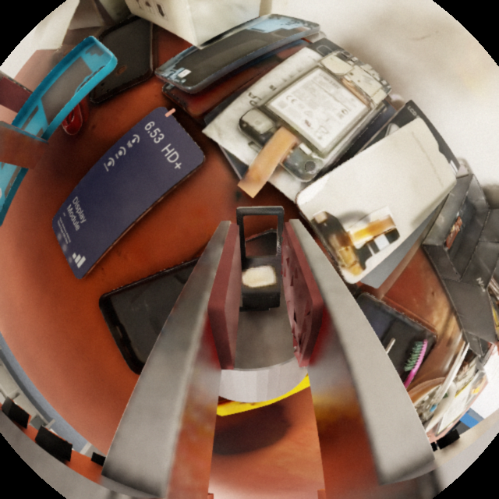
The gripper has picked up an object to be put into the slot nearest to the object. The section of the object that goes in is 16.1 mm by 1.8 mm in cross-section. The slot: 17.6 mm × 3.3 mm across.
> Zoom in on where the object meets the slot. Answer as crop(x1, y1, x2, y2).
crop(180, 170, 370, 360)
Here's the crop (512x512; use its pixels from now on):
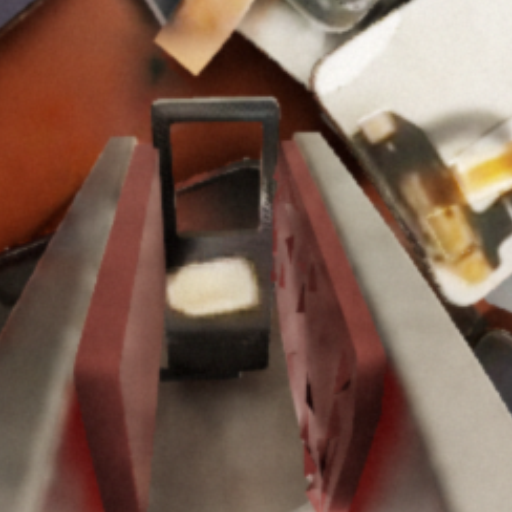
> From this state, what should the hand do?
Swing the object's back end 4° further from the camera, pivoting on its leading end. Move the object 5.2 mm to the left and 0.8 mm further from the camera. Then push it straight in.
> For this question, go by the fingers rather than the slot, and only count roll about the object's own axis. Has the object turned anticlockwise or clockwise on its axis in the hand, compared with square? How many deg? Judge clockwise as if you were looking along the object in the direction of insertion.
1° anticlockwise
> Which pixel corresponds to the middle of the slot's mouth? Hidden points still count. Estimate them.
(186, 374)
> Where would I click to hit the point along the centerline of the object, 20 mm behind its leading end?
(216, 269)
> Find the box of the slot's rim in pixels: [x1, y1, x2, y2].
[132, 366, 240, 381]
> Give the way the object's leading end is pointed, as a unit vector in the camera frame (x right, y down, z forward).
[0.05, 0.88, 0.47]
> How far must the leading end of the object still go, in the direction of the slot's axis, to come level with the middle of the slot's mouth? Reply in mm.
1.1 mm
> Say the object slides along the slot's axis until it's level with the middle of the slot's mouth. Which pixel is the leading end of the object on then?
(218, 376)
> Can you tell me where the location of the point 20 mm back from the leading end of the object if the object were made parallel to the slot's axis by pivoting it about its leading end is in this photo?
(218, 264)
